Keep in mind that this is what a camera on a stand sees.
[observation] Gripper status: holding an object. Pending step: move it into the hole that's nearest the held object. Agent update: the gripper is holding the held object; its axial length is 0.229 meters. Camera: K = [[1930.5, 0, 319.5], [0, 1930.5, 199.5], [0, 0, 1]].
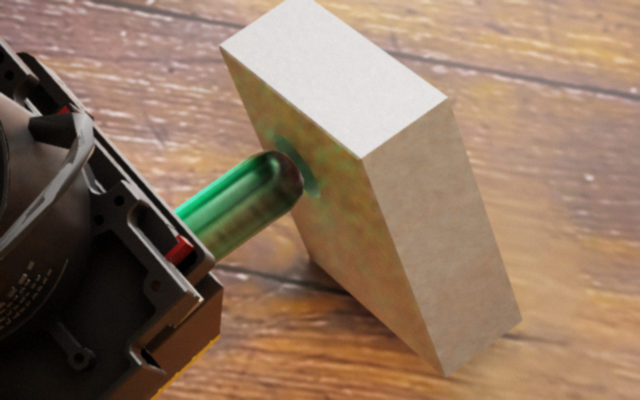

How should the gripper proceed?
It's lined up and straight, so guide it straight in.
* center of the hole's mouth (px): (296, 166)
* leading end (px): (293, 166)
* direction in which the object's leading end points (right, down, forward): [0.78, -0.57, 0.26]
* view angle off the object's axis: 75°
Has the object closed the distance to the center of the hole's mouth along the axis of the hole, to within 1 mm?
yes
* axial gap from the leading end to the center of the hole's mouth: 1 mm
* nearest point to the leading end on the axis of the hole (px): (294, 167)
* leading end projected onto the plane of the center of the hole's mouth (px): (295, 165)
